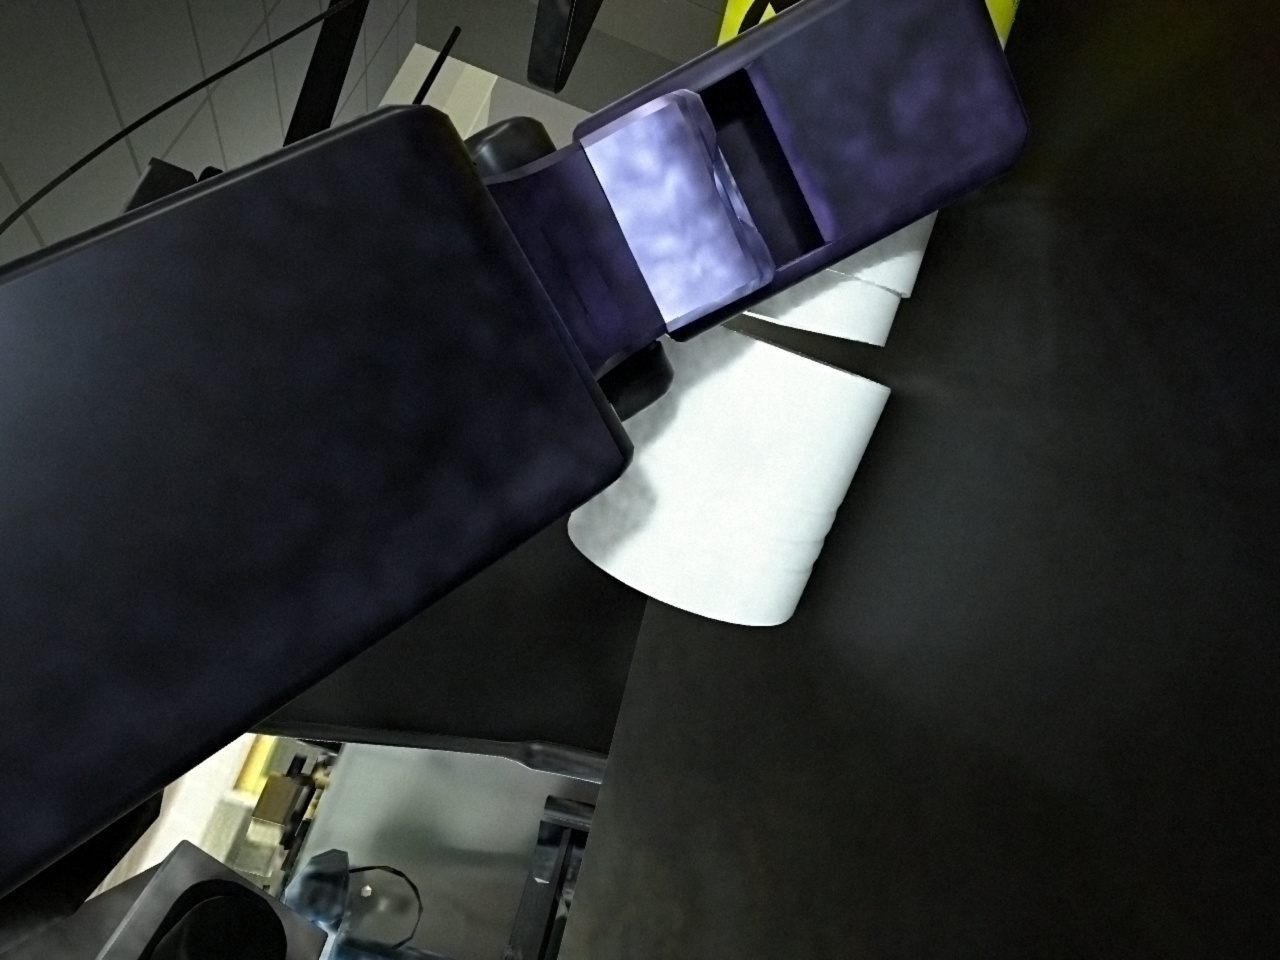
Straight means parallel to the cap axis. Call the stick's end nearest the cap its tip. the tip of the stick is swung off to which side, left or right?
right
